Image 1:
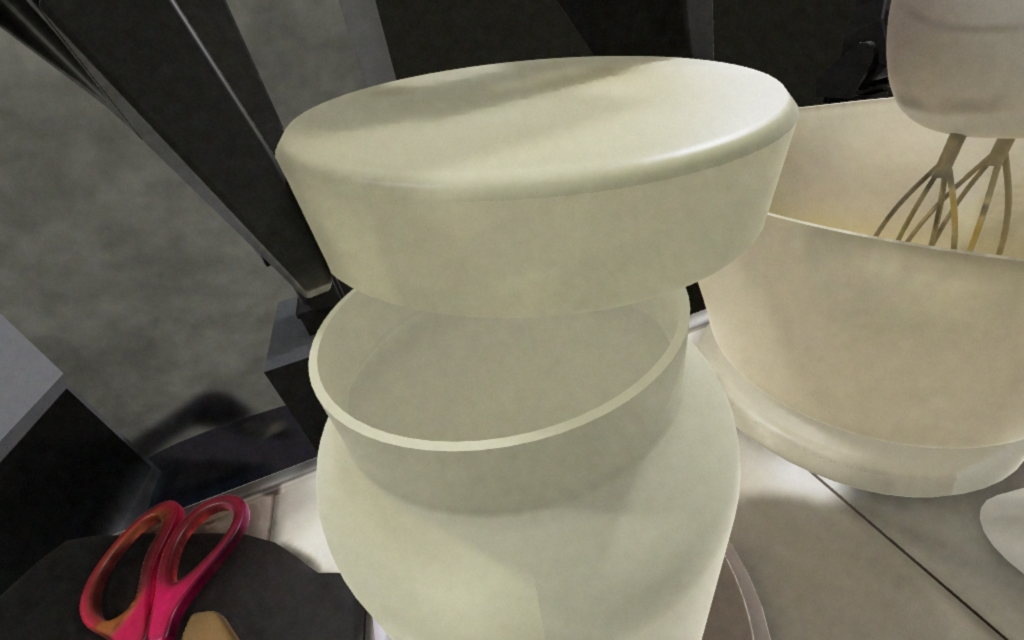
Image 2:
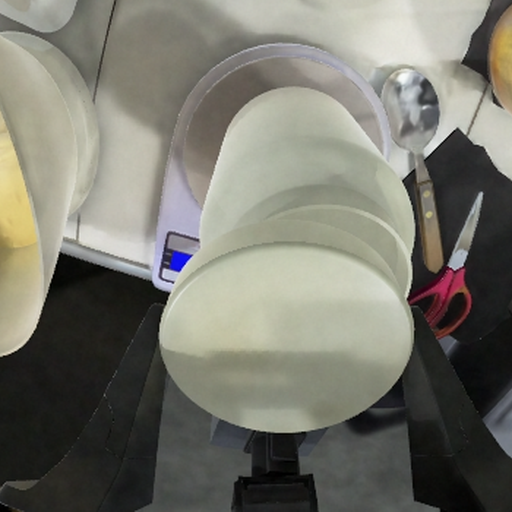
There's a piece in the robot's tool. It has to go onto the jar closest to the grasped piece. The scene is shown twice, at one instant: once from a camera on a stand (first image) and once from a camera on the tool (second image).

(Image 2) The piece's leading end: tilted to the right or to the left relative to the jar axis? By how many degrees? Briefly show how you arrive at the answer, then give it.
Leading end at (286, 327)
10 mm back along its center line: (287, 346)
If it were straight, that would be at (288, 348)
The difference has a component of 0.3 px to the left
At about 3.25 px/mm, that's 0.3 / 3.25 = 0.1 mm
Its tail end leans asin(0.1 / 10) = 1° that way, so its leading end points to the right
Final answer: 1° right
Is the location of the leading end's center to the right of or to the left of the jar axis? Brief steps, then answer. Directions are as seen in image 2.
Leading end at (286, 327), jar at (318, 291)
Gap along the axis ≈ 18.1 mm
Pushed straight on, it lands at (283, 293)
Its miss has a component of 34.6 px to the left
Scale that way ≈ 2.75 px/mm
Offset = 34.6 / 2.75 = 12.6 mm
Final answer: left
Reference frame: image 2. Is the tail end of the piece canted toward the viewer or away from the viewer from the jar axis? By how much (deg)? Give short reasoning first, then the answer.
If it were straight, the piece would be seen about 44° from end-on
It's seen about 39° from end-on
Its tail end leans 44 - 39 = 5° toward the viewer, so its leading end points away from the viewer
Final answer: 5° toward
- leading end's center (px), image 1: (529, 188)
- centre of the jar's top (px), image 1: (493, 299)
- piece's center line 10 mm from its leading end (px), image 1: (526, 131)
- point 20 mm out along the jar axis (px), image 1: (472, 201)
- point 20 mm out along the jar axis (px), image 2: (325, 329)
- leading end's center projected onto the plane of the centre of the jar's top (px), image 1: (540, 272)
